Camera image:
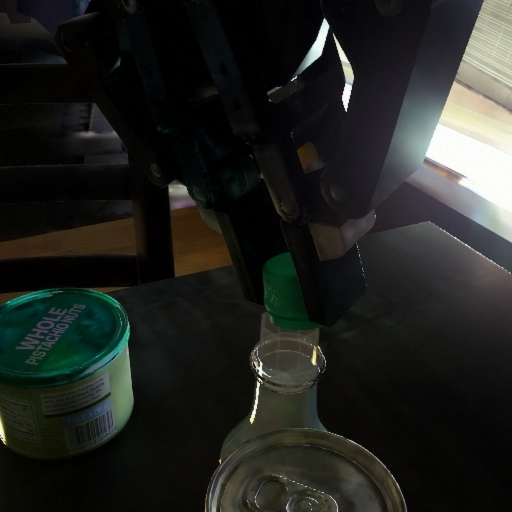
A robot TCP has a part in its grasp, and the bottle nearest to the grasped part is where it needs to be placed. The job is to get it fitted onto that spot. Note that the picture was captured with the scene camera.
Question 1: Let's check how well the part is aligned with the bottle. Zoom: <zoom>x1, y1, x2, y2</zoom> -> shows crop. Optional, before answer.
<zoom>260, 230, 420, 390</zoom>
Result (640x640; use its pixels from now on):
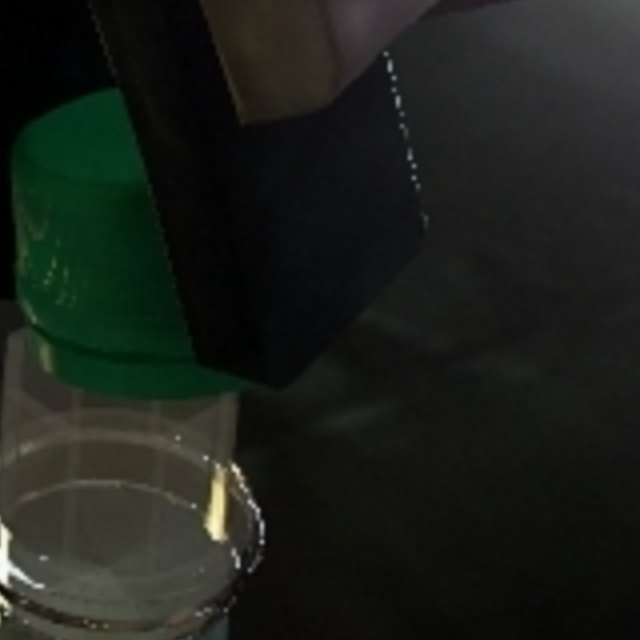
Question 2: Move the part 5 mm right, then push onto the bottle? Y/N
No. That move goes the wrong way. Swing the part's top 8° right and 9° closer to the camera, pivoting on its bottom. Shift the part 5 mm left. Then slide it straight on.
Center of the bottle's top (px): (120, 370)
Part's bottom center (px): (178, 332)
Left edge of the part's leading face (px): (29, 339)
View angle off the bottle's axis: 54°
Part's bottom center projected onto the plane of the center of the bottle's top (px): (175, 375)
